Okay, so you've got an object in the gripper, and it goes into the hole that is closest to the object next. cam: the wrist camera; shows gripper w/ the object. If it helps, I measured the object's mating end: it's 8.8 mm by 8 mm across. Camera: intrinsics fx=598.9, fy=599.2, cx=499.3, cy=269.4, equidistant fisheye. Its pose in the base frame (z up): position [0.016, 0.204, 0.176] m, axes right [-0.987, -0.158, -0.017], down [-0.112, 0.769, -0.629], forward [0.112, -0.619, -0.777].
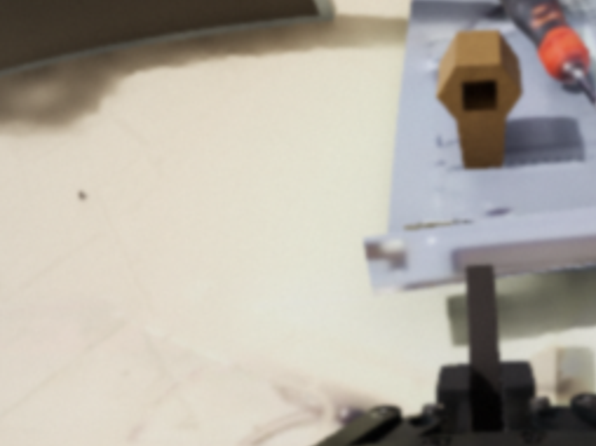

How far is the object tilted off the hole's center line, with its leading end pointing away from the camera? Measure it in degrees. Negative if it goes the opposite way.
-9
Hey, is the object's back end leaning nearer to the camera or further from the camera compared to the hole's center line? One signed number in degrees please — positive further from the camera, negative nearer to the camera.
+9
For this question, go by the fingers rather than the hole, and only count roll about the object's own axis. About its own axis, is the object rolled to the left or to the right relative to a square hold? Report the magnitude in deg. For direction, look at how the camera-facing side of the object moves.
Unclear from this view: somewhere between 7° left and 23° right. A closer look or another angle would help.
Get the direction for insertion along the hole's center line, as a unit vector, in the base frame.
[0.19, -0.98, 0.00]
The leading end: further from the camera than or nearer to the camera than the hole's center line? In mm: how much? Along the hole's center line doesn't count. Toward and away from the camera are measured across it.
further, 0.4 mm
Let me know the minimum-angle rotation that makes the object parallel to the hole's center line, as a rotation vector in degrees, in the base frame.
[9, 2, -1]
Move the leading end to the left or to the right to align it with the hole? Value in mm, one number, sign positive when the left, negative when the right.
-0.3
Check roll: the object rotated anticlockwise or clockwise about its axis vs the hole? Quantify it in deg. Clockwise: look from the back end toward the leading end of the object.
Unclear from this view: somewhere between 15° clockwise and 15° anticlockwise. I'd look again from closer, or from another side.
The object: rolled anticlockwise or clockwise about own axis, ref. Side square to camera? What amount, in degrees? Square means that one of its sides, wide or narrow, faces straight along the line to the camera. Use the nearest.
Can't tell exactly from this view: probably between 15° clockwise and 15° anticlockwise. A closer look or another angle would help.
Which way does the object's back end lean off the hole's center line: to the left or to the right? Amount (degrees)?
right, 1°
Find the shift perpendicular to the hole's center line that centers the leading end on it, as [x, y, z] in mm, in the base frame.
[-0.3, -0.1, 0.4]
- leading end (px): (480,272)
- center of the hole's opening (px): (479,96)
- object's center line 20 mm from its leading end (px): (482,337)
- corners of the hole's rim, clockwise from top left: (461,81), (496,80), (497,110), (463,111)
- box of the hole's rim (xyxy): [461, 80, 497, 111]
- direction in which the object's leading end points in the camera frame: [-0.05, -0.87, 0.50]
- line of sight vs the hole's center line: 34°
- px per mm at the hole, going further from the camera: 2.1
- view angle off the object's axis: 60°
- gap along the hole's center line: 86.2 mm
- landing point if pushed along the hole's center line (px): (478,97)
